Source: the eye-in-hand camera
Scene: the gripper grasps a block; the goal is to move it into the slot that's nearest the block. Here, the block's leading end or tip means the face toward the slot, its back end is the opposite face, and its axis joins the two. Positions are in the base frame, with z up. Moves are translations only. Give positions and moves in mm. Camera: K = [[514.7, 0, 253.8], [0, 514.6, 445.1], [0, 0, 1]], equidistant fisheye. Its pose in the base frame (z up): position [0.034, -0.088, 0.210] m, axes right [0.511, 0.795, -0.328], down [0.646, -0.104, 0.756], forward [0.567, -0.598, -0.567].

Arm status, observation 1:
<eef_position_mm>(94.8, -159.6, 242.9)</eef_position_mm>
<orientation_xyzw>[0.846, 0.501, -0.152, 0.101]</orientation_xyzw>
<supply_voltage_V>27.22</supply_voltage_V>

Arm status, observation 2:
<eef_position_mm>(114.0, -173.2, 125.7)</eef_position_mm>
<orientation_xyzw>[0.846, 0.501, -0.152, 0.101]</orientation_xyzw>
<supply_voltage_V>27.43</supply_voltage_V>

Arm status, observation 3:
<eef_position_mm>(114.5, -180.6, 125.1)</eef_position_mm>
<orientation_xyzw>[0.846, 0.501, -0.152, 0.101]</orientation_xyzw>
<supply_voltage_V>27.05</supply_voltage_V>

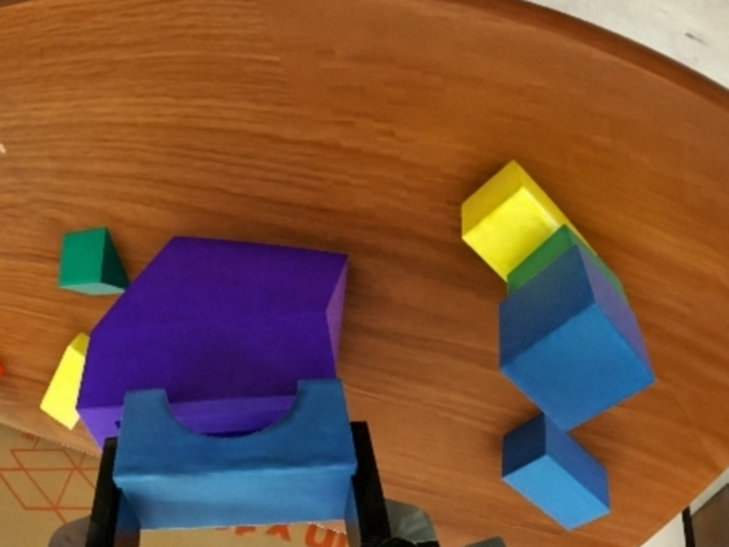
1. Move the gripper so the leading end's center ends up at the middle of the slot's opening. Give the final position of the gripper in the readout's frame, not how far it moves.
(130.0, -206.8, 116.7)

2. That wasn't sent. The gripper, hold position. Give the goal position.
(114.5, -180.6, 125.1)
